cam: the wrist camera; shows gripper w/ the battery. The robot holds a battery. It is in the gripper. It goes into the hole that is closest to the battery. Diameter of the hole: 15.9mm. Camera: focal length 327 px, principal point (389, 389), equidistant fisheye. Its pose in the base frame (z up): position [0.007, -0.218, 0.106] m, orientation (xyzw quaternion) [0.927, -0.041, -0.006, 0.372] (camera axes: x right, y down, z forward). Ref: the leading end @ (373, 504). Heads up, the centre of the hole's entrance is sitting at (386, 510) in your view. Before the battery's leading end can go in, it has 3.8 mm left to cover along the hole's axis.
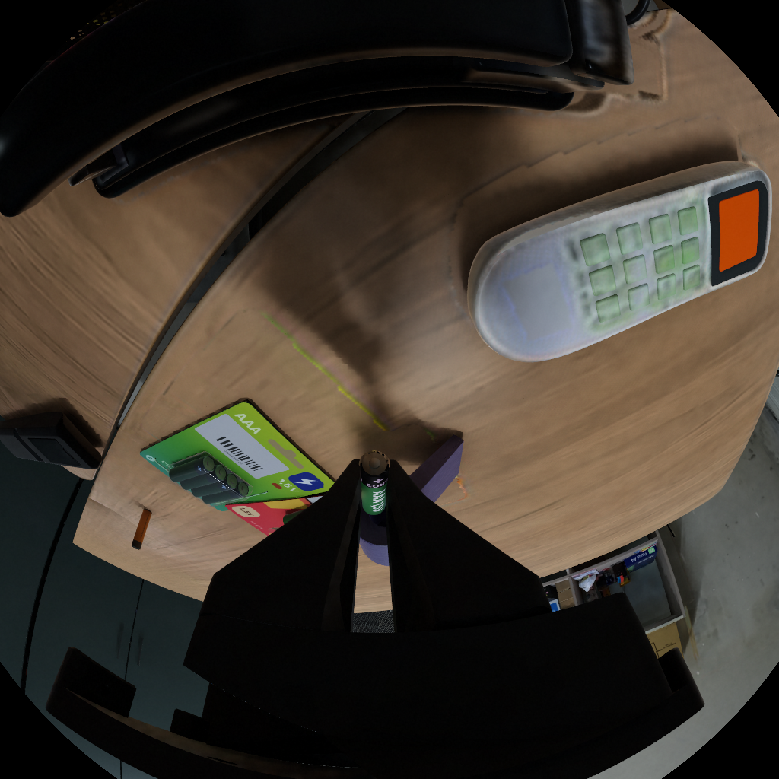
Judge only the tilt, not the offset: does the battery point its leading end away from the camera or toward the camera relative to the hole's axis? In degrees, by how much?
10° away
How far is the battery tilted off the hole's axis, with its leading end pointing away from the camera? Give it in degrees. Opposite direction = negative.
+10
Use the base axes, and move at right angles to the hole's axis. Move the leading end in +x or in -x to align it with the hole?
+x
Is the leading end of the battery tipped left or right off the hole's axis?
left
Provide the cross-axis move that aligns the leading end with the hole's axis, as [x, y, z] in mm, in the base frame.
[5.1, 0.0, 1.7]
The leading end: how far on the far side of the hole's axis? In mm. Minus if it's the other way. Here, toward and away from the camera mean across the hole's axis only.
+3
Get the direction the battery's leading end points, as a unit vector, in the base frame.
[-0.12, -0.98, -0.15]
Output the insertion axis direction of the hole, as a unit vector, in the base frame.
[0.00, -1.00, 0.00]
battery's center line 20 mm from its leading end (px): (374, 488)
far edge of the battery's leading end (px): (371, 493)
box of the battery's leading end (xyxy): [362, 493, 385, 515]
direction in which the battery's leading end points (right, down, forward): [-0.05, 0.62, 0.79]
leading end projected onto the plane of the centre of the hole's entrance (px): (374, 508)
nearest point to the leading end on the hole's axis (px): (385, 507)
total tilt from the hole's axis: 11°
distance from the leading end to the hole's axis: 5 mm
